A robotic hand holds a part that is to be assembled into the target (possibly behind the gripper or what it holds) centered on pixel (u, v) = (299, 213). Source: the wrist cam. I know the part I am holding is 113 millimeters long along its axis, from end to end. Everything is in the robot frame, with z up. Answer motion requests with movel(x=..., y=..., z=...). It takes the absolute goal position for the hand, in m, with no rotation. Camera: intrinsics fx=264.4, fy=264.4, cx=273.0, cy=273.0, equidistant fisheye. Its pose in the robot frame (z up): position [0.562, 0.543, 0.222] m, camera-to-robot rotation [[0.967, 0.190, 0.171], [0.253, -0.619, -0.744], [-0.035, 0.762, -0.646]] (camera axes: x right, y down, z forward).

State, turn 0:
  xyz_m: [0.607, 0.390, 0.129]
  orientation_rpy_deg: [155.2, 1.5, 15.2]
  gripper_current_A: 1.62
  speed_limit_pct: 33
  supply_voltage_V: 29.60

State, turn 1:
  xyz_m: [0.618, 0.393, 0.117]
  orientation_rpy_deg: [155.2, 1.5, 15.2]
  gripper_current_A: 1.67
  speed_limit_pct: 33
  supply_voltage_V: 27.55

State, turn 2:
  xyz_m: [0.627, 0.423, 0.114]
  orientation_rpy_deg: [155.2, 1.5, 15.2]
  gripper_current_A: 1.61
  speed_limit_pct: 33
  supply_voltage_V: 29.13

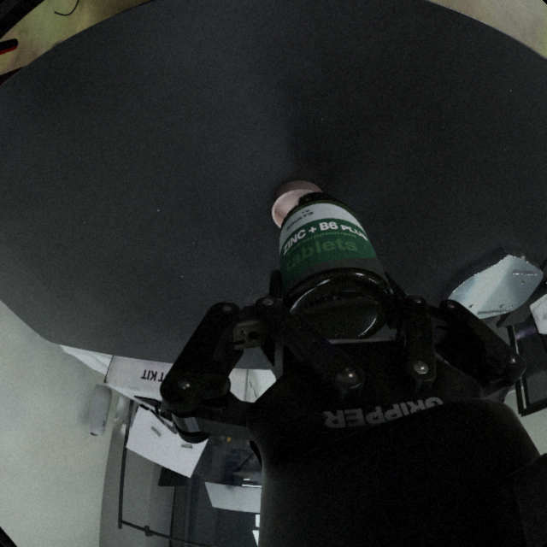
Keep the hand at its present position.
movel(x=0.627, y=0.423, z=0.114)

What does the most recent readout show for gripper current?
1.61 A

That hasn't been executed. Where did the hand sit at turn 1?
[0.618, 0.393, 0.117]
